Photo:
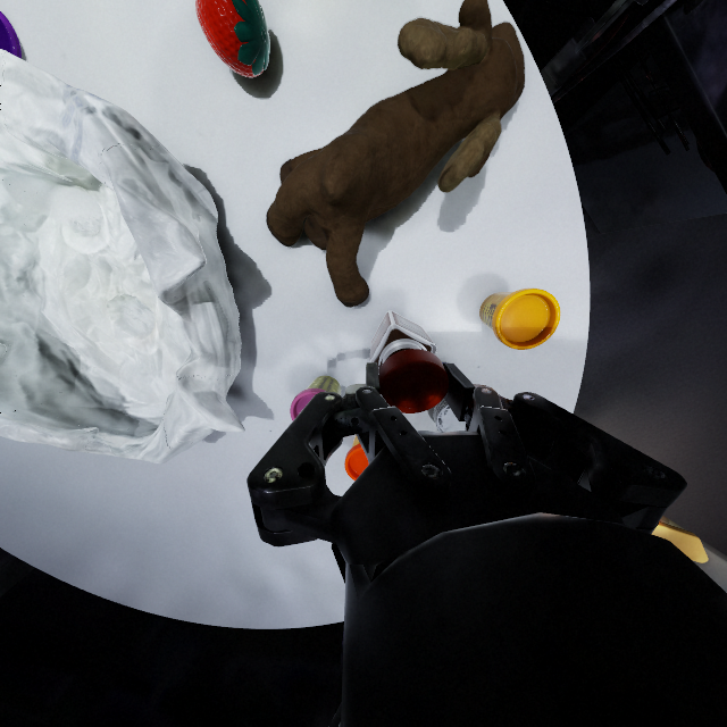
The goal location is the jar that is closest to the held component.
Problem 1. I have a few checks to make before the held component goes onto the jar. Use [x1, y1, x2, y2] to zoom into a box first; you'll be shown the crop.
[360, 300, 490, 430]
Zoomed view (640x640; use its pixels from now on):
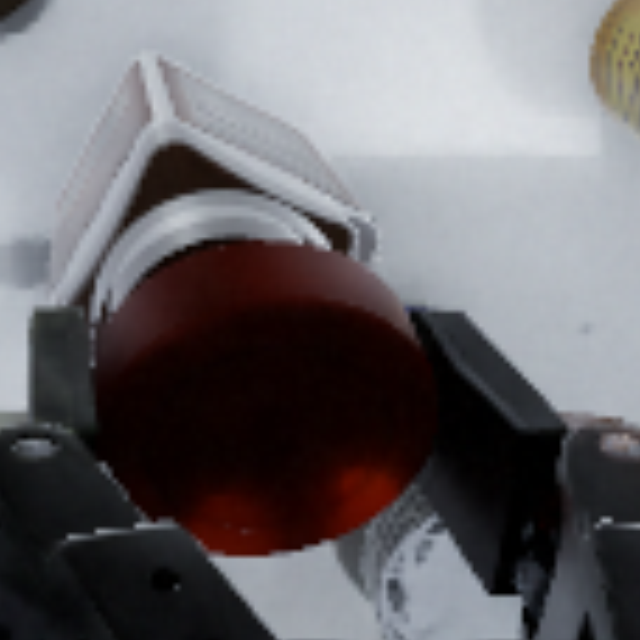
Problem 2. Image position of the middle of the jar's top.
(228, 347)
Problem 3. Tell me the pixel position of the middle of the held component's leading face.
(248, 375)
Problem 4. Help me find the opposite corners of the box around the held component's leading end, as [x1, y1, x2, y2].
[86, 239, 413, 491]
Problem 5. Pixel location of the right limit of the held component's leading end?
(413, 332)
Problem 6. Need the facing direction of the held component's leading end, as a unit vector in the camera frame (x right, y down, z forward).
[-0.02, -0.59, 0.81]
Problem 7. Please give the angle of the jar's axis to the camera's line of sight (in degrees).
22.7
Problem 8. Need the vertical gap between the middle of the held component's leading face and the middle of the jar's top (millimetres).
7.7
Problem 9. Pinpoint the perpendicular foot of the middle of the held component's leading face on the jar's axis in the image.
(234, 368)
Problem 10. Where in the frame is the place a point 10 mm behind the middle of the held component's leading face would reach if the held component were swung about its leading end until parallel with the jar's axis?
(258, 405)
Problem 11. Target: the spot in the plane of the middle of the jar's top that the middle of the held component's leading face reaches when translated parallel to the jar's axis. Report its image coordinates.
(242, 353)
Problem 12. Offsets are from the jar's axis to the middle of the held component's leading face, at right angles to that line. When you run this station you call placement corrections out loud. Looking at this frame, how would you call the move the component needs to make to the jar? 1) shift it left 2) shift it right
1
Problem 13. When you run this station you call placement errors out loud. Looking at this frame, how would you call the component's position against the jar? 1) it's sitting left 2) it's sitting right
2
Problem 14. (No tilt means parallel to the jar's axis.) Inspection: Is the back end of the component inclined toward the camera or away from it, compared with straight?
The back end is inclined 16.2° away from the camera.
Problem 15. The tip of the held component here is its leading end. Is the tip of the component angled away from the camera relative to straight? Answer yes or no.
no
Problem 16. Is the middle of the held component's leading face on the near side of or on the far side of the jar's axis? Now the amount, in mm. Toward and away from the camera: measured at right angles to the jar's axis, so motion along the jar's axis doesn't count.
1.5 mm to the far side
